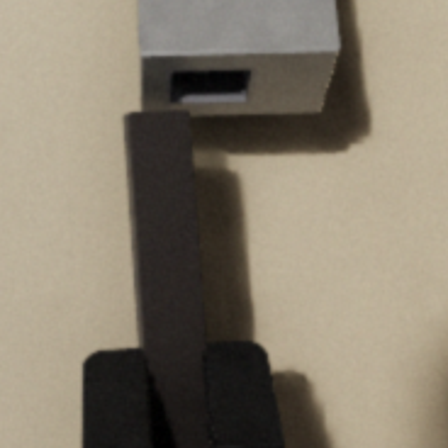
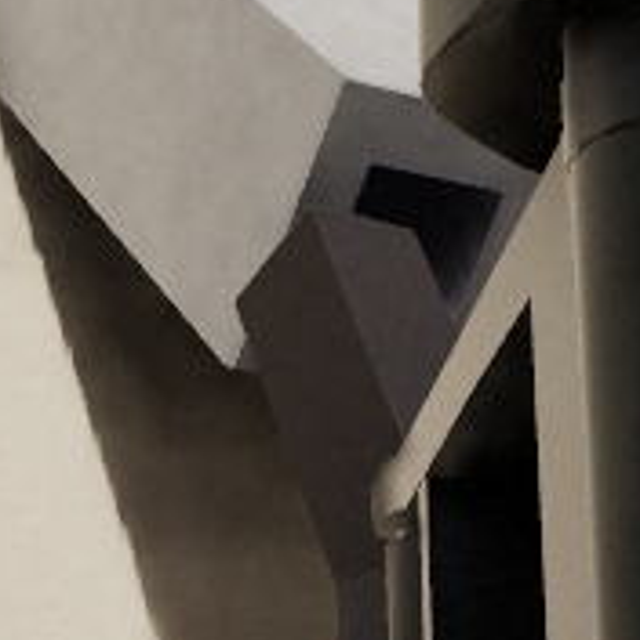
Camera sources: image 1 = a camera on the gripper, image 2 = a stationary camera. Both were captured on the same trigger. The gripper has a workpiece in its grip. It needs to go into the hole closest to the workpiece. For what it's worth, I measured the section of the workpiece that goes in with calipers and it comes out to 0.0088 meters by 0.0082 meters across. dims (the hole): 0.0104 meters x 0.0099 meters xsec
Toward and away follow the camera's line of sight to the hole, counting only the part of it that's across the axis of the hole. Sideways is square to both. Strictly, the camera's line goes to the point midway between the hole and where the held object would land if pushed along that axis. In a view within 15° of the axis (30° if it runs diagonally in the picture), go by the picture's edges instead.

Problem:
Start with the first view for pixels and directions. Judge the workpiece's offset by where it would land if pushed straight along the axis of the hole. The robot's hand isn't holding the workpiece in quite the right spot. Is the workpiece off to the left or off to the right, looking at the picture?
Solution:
It's off to the left.
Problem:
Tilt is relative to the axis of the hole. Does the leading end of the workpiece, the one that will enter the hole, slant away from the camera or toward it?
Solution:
toward
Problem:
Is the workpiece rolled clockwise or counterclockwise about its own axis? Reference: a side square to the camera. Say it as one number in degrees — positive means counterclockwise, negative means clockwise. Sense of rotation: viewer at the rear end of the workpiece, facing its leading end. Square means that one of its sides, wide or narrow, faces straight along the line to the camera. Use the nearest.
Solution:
-6
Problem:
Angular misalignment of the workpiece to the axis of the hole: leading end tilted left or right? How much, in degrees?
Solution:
Left, 1°
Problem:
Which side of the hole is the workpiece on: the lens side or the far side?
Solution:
the far side
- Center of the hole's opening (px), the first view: (209, 87)
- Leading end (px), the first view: (155, 111)
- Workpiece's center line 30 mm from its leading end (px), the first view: (168, 354)
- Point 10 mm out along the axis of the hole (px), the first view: (214, 162)
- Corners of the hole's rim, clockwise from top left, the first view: (171, 71), (251, 69), (246, 101), (170, 103)
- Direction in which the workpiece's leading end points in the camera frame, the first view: [-0.05, -0.99, 0.13]
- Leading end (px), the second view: (323, 263)
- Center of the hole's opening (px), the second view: (410, 251)
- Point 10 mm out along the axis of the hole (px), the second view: (479, 316)
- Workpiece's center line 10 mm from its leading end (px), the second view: (369, 382)
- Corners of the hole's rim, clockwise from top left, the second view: (370, 163), (504, 192), (447, 334), (312, 312)
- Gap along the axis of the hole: 2.7 mm
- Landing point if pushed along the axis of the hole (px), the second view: (306, 245)
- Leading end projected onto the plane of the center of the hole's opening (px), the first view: (154, 91)
